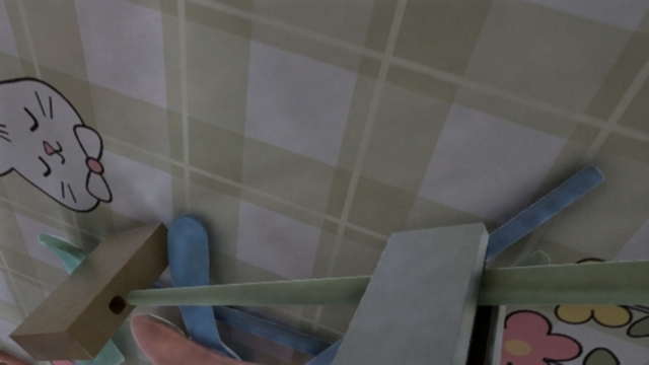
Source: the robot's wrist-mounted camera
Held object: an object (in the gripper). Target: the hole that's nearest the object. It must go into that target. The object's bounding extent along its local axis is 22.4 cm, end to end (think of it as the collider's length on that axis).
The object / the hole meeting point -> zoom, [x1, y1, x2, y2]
[70, 230, 180, 340]
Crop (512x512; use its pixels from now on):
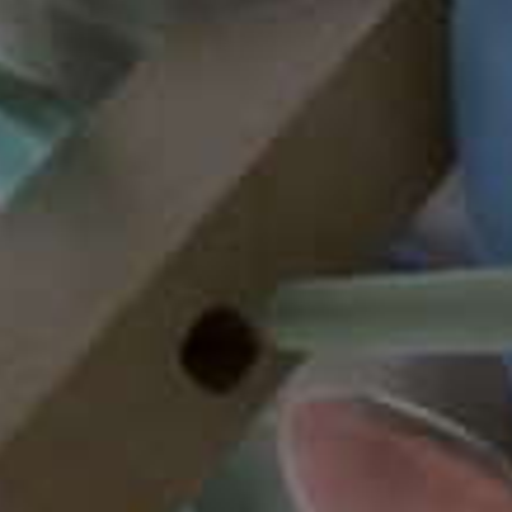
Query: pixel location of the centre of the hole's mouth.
(219, 350)
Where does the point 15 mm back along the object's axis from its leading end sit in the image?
(395, 313)
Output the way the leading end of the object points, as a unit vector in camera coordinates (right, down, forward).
[-0.81, 0.15, 0.56]
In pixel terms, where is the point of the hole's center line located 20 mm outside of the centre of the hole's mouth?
(378, 331)
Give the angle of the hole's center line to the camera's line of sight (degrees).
34
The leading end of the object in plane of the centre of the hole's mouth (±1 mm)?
No
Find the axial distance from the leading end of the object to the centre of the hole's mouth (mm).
5.2
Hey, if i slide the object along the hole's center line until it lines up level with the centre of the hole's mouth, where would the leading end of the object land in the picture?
(243, 322)
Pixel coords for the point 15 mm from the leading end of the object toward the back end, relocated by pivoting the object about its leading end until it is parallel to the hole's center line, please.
(403, 301)
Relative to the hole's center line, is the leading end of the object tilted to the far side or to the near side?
Far side
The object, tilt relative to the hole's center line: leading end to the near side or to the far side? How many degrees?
3° to the far side
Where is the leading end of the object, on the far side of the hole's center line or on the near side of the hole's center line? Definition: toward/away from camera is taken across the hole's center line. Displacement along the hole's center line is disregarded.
Far side
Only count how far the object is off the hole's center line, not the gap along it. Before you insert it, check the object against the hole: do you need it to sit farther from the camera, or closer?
Closer
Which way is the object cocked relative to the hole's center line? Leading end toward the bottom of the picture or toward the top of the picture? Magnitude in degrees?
3° up
